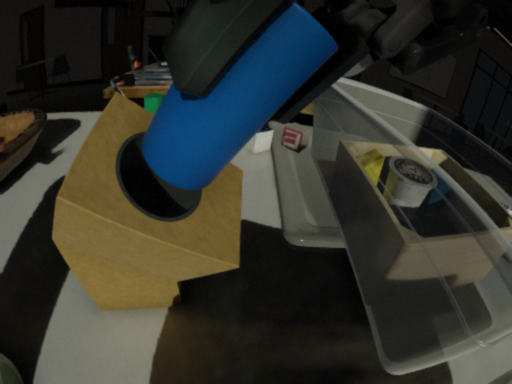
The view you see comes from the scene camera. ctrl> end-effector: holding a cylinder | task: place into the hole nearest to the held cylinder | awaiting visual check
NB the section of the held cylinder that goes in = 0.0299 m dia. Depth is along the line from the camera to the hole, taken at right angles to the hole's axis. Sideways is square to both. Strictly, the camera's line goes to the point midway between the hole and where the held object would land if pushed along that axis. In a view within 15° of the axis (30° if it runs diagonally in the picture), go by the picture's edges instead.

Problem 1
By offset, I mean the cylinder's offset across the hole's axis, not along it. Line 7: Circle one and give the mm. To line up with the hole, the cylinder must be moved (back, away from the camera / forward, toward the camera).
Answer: Forward, toward the camera, 8.0 mm
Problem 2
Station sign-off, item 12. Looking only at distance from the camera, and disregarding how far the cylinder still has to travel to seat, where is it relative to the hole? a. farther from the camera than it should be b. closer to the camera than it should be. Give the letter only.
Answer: a
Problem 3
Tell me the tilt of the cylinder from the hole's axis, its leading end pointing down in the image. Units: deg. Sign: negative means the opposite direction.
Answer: 10
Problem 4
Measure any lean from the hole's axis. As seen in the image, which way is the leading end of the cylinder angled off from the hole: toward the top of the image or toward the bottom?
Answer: bottom
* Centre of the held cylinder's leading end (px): (179, 156)
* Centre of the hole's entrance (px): (162, 173)
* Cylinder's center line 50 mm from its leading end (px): (272, 38)
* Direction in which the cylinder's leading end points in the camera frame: [-0.63, 0.55, 0.55]
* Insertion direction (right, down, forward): [-0.73, 0.38, 0.57]
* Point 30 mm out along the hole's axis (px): (216, 124)
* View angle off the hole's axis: 39°
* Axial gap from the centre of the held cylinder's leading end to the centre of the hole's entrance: 3.9 mm
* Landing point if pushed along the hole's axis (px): (174, 161)
